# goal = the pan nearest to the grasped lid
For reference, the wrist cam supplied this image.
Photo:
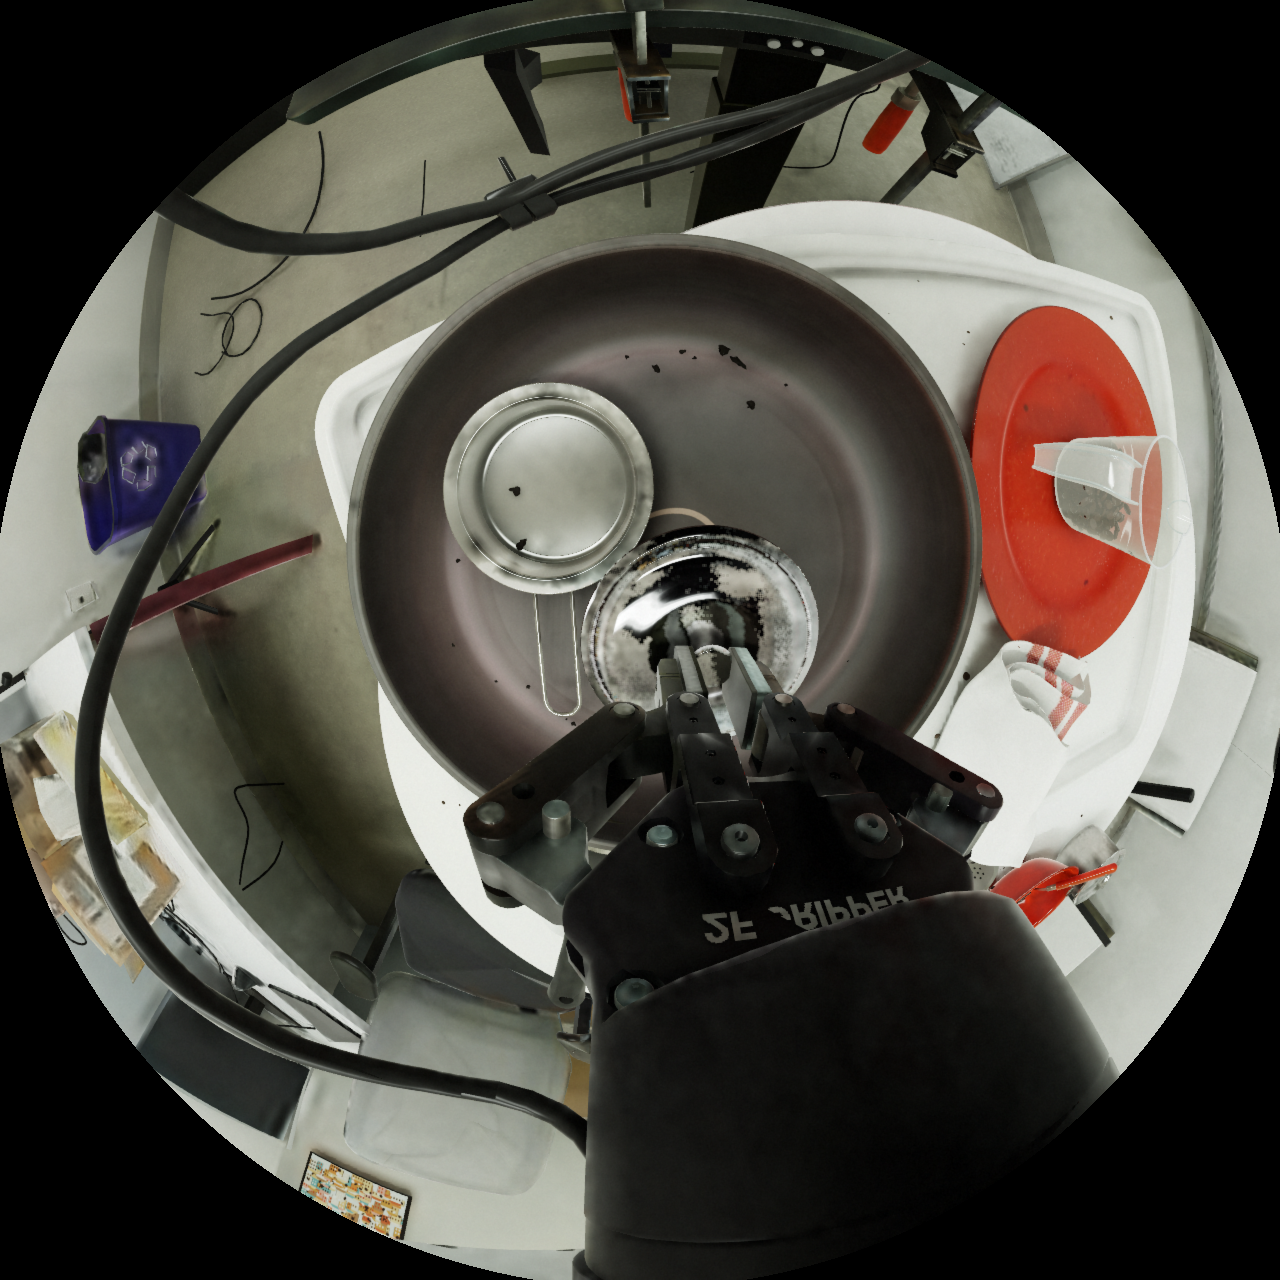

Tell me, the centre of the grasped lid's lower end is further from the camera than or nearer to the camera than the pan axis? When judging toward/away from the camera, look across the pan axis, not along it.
further
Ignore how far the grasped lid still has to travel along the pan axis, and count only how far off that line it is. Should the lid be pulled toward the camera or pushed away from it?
pulled
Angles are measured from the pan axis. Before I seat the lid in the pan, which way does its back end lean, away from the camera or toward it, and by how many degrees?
Away from the camera, by 5 degrees.
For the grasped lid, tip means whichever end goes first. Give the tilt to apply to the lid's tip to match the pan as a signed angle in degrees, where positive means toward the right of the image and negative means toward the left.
+2°
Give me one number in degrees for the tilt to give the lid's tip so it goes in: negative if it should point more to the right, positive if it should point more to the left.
-2°
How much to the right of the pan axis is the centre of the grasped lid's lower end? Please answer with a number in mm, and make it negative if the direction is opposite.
5.8
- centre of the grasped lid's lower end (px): (703, 645)
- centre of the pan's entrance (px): (675, 595)
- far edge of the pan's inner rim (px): (737, 840)
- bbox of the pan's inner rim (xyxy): [355, 244, 973, 847]
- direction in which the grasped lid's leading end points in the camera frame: [-0.03, -0.45, 0.89]
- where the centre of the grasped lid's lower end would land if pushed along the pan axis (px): (700, 633)
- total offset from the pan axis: 19.8 mm
